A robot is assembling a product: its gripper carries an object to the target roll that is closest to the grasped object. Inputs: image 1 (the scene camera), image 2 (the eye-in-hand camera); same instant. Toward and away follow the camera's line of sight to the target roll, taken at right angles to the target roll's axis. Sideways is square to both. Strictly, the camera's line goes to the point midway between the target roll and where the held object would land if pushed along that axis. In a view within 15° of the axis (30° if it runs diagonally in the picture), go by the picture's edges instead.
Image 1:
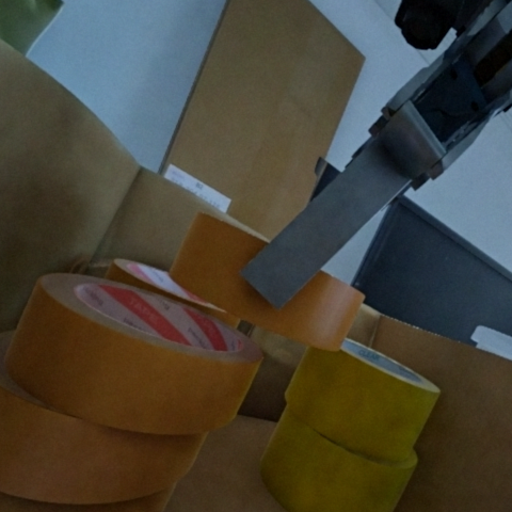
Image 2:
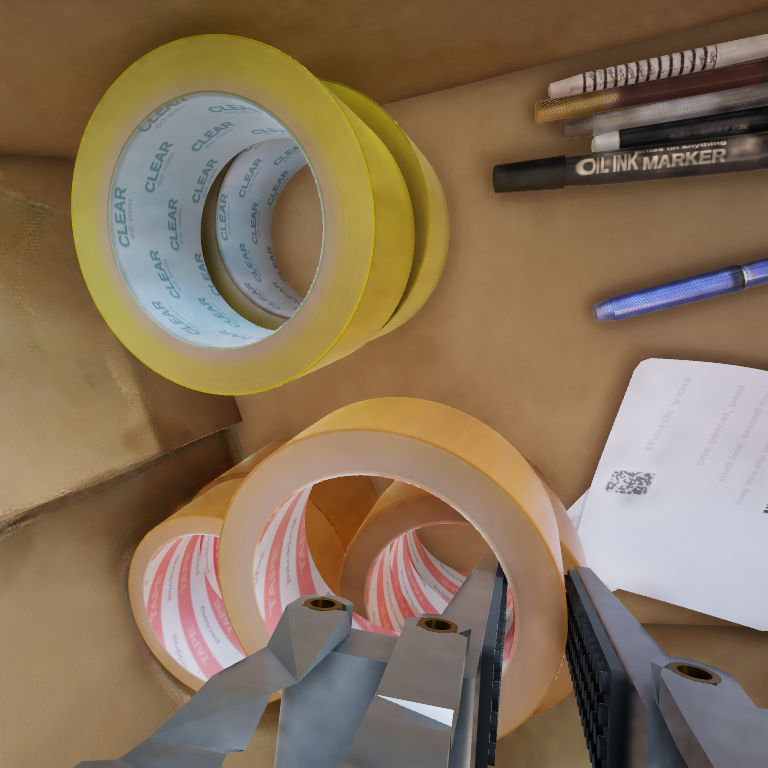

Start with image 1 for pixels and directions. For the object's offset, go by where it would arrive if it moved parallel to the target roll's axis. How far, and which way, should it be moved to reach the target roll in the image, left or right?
40.7 mm left
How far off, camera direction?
13.8 mm too far from the camera.
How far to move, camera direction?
13.8 mm toward the camera.
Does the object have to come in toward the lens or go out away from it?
in
